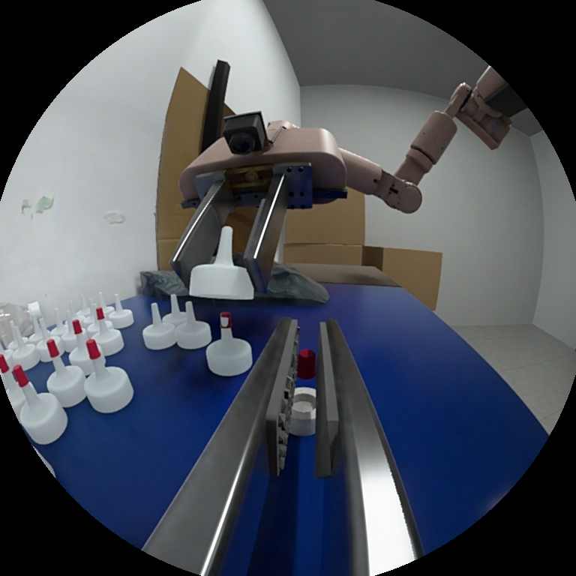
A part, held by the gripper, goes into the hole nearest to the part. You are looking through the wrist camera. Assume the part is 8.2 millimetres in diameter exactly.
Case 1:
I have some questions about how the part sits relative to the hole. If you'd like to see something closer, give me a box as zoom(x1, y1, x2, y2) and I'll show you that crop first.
zoom(210, 320, 360, 470)
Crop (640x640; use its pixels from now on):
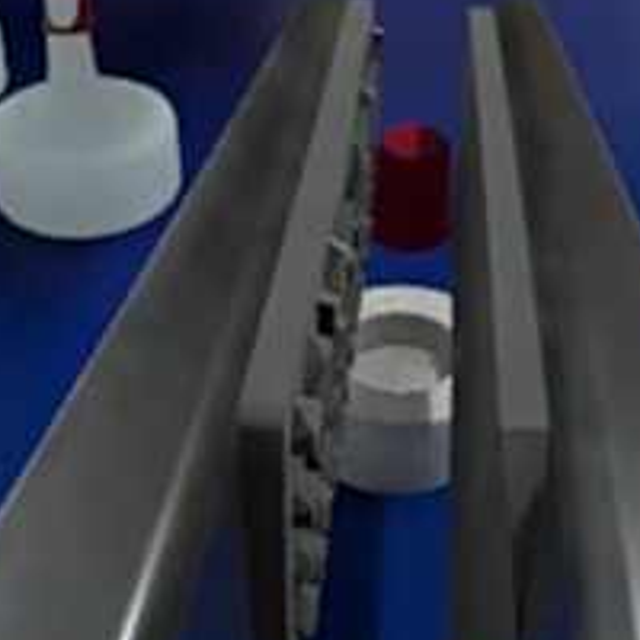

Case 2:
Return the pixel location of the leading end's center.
(408, 227)

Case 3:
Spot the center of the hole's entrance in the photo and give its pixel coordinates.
(400, 350)

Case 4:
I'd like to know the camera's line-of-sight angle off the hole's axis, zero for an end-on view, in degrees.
46°

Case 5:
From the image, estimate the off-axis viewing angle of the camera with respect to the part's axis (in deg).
52°

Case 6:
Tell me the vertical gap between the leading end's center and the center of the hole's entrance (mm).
22.8 mm

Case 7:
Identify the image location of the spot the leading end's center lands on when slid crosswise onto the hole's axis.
(408, 190)

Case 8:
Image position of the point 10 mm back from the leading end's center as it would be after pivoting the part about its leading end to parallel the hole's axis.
(412, 139)

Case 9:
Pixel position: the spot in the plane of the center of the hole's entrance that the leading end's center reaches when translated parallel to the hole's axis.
(399, 389)

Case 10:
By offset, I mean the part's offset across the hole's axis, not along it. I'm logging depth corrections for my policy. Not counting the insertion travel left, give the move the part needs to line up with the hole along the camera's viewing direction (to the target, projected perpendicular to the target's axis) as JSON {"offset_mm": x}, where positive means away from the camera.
{"offset_mm": 6.4}

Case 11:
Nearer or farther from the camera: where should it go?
farther

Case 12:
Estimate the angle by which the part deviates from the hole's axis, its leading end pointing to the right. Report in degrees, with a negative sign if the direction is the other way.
-1

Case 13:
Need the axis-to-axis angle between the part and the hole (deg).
2°
